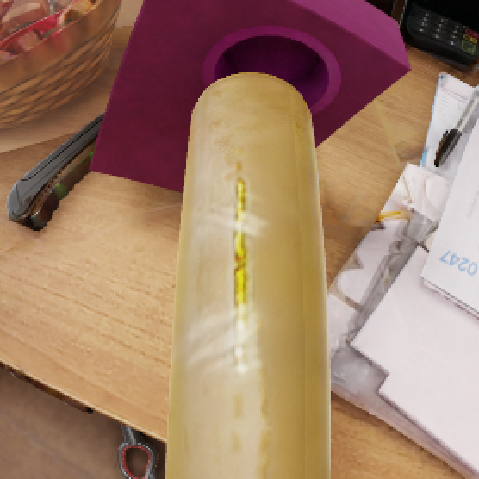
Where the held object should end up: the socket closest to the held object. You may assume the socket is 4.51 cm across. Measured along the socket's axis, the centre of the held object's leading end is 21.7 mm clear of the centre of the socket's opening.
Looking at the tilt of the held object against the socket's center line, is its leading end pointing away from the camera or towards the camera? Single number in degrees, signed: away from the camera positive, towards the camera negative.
3
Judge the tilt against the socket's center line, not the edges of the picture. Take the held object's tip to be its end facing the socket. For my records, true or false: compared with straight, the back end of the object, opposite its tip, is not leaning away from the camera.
True
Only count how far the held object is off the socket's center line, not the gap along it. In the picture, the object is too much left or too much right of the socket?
Too much left
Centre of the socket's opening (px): (271, 78)
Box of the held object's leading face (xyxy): [196, 72, 306, 148]
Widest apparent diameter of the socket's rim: 115 px
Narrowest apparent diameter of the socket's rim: 80 px
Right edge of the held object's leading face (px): (306, 116)
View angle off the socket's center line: 41°
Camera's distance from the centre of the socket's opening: 18.1 cm
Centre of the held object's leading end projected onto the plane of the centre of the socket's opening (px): (254, 77)
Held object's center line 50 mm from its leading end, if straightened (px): (242, 228)
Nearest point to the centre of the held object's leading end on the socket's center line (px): (270, 115)
